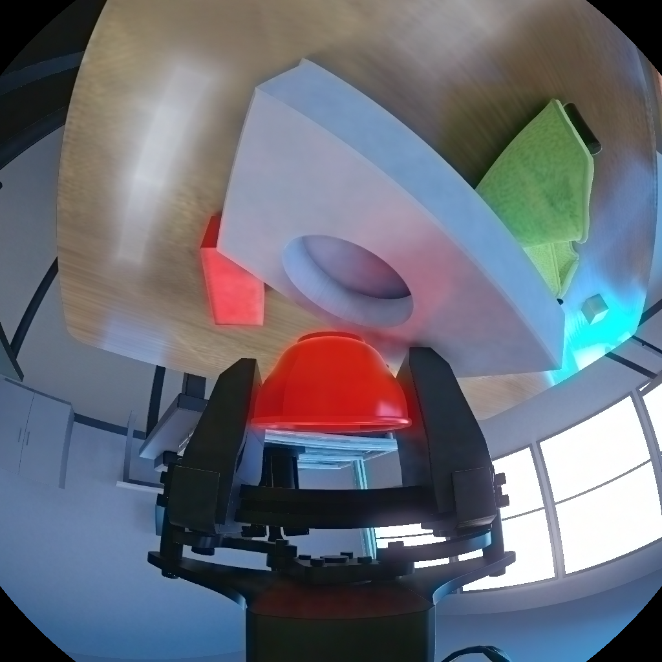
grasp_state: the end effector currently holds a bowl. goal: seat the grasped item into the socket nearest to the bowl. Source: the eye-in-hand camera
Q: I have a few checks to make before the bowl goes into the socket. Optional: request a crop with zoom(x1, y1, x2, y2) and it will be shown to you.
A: zoom(220, 220, 550, 550)
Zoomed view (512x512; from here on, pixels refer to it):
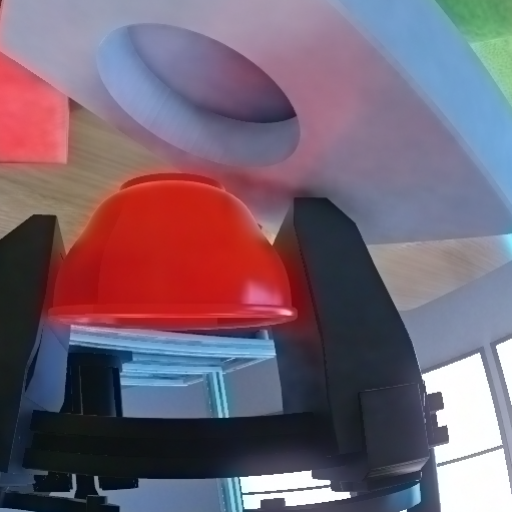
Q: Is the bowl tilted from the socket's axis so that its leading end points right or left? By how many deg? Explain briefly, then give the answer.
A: Leading end at (172, 193)
20 mm back along its center line: (172, 289)
If it were straight, that would be at (127, 279)
The difference has a component of 43.8 px right
At about 5.14 px/mm, that's 43.8 / 5.14 = 8.5 mm
Its back end leans asin(8.5 / 20) = 25° that way, so its leading end points left
So: 25° left
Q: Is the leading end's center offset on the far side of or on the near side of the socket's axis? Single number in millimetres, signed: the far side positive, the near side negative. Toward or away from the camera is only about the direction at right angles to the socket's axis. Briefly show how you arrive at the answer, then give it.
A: Leading end at (172, 193), socket at (193, 105)
Gap along the axis ≈ 9.7 mm
Pushed straight in, it lands at (191, 154)
Its miss has a component of 43.9 px to the far side
Scale that way ≈ 2.28 px/mm
Offset = 43.9 / 2.28 = 19.3 mm
So: +19.3
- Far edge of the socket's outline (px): (174, 146)
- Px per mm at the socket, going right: 5.7
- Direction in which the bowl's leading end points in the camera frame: [0.00, -0.92, 0.38]
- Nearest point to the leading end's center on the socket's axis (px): (169, 150)
